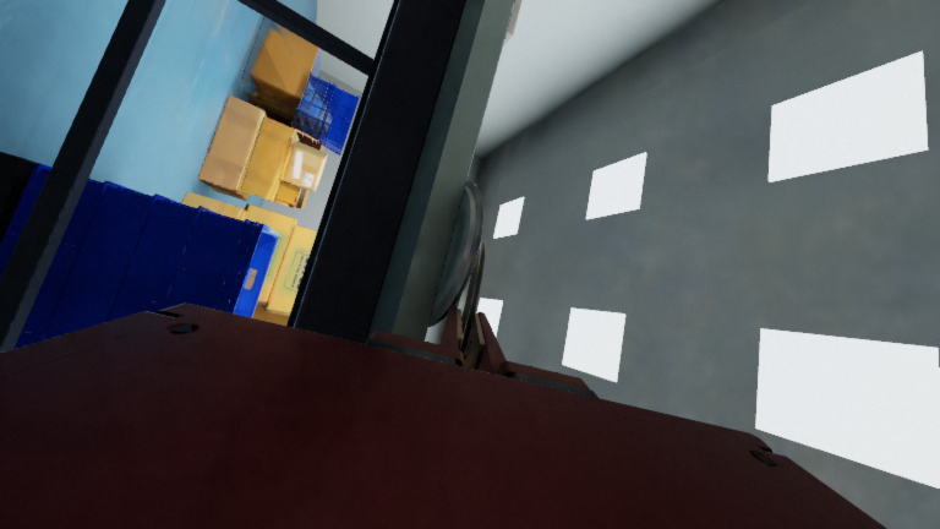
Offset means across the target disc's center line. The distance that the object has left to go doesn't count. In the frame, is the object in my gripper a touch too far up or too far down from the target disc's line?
down

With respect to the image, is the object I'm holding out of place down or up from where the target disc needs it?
down

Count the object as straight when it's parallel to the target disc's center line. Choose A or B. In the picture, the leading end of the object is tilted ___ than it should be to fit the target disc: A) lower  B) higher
A

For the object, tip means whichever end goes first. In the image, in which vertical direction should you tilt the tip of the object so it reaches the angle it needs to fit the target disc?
Up

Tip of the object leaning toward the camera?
No

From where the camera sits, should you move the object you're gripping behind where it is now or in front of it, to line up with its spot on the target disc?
Behind
